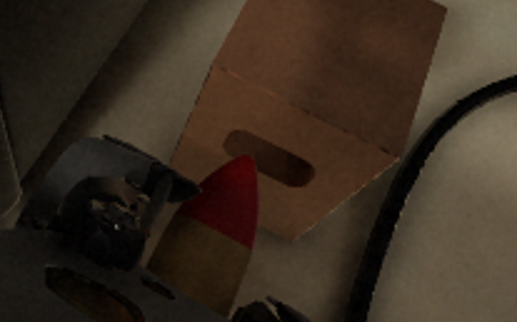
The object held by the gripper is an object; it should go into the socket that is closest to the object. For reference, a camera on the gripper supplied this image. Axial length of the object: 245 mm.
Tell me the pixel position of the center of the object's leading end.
(247, 157)
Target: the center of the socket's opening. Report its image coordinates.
(267, 159)
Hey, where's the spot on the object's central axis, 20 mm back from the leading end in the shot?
(219, 219)
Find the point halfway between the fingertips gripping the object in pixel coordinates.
(178, 294)
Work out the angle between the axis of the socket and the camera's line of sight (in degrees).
61°
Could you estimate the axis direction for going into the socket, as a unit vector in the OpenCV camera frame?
[0.44, -0.77, 0.47]
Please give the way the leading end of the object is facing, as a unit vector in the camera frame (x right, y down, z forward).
[0.44, -0.81, 0.37]
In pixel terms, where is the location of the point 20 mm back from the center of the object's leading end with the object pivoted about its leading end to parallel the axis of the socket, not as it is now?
(220, 217)
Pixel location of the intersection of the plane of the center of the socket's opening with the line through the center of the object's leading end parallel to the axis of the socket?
(263, 123)
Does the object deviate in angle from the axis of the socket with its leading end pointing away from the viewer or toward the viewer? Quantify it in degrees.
Toward, 6°
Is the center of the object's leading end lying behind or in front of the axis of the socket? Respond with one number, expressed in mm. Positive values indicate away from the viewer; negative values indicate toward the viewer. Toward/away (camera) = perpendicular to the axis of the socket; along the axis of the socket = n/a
-19
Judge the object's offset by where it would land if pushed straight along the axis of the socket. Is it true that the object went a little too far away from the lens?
No
